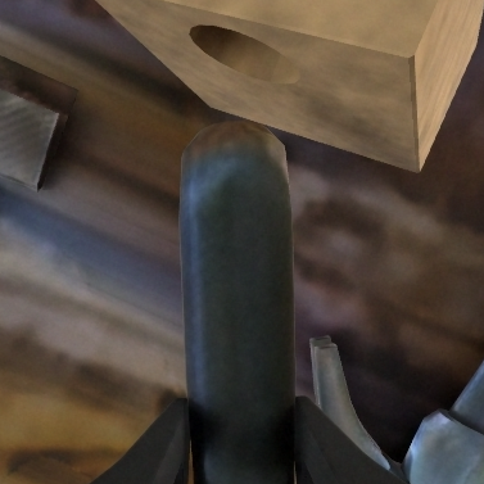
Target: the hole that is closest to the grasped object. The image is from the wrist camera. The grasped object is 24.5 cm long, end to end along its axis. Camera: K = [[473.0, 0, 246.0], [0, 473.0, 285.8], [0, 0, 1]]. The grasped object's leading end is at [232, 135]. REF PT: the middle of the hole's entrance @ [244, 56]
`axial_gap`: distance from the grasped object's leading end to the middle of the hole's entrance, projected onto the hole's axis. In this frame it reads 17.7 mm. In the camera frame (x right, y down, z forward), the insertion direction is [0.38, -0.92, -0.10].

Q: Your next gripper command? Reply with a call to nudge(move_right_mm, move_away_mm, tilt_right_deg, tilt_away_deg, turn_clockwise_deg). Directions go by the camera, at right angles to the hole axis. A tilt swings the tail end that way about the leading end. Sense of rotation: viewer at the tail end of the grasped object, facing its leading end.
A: nudge(-4.5, -3.7, -22, 18, 0)
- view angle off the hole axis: 72°
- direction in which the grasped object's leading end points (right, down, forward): [-0.03, -0.99, 0.13]
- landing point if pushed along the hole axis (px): [259, 69]
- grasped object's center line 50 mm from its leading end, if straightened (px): [161, 314]
